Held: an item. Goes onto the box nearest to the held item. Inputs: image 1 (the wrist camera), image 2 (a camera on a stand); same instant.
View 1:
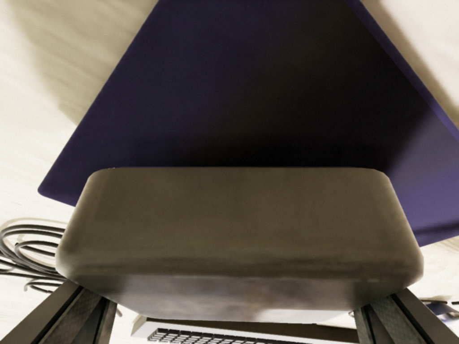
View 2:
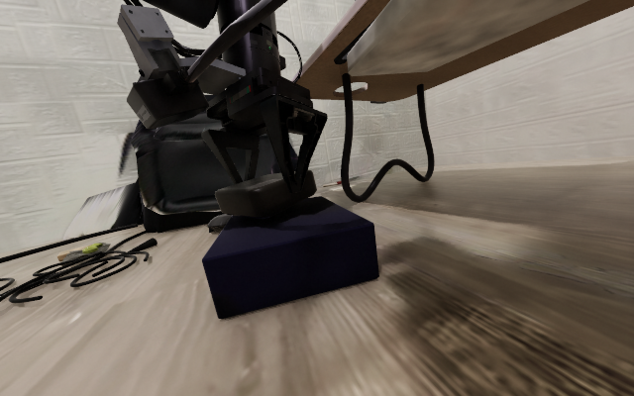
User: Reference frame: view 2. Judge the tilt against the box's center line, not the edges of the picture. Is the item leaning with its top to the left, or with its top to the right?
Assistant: Top to the left
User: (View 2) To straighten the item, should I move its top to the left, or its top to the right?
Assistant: Top to the right
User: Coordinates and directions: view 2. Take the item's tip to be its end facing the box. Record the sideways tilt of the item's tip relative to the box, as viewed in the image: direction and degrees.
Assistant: Right, 4.3°
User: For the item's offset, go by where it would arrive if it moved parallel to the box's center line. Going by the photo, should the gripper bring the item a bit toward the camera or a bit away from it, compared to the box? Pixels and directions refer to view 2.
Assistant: A bit toward the camera, 14.9 mm.
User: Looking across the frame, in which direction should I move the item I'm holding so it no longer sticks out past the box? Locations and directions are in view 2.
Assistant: To the right.
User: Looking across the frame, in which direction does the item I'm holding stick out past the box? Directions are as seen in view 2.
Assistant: To the left.
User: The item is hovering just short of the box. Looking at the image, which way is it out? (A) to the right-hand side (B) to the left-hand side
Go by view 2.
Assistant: B
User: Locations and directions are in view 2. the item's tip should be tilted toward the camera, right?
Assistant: yes
